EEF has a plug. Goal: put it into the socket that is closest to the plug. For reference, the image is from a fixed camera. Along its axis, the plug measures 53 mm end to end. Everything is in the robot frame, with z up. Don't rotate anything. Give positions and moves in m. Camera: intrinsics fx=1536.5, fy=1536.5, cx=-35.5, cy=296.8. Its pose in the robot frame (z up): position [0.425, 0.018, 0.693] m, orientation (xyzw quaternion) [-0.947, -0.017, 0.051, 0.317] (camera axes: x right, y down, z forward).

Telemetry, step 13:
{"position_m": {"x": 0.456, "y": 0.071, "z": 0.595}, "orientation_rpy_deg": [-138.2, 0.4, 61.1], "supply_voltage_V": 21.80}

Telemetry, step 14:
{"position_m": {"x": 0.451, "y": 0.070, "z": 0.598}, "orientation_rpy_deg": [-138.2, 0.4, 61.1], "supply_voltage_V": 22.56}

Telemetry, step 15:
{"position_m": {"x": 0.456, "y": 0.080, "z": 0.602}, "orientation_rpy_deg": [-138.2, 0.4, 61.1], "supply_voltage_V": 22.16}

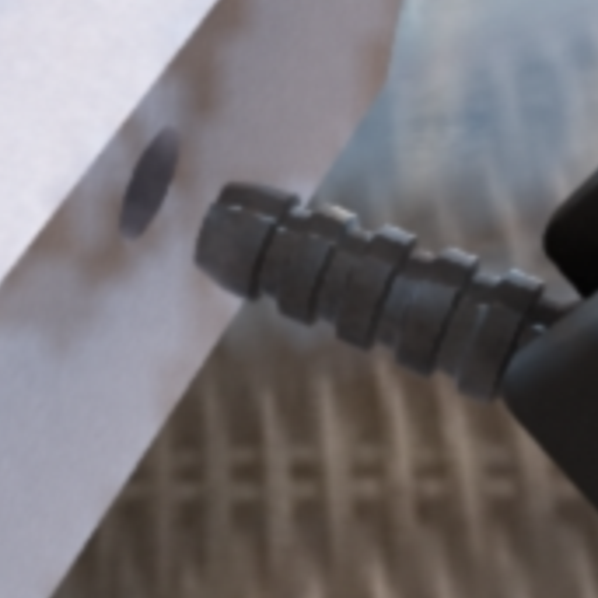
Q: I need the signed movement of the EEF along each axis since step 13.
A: {"x": 0.000, "y": 0.009, "z": 0.007}
